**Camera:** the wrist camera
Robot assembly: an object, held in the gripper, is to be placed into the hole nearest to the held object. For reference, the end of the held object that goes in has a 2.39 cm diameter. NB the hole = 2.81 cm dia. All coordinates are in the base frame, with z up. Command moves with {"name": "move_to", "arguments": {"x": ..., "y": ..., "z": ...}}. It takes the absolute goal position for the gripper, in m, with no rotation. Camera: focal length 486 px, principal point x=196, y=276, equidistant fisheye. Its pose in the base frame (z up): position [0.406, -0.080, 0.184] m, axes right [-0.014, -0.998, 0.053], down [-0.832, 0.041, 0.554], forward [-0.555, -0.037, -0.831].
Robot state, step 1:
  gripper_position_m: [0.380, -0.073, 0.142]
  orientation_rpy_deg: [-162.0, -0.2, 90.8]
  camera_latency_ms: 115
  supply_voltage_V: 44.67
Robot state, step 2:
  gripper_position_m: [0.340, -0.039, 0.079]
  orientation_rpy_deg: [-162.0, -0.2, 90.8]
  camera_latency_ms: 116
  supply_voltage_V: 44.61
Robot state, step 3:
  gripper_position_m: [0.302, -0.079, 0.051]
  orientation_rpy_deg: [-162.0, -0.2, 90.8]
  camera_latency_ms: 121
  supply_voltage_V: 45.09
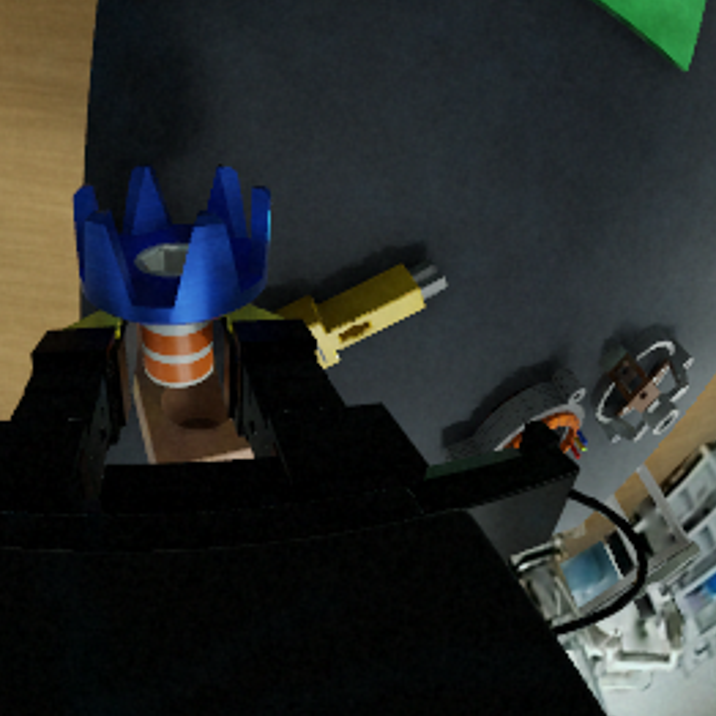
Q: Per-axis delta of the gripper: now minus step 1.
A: [-0.078, -0.006, -0.091]
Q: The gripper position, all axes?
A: [0.302, -0.079, 0.051]
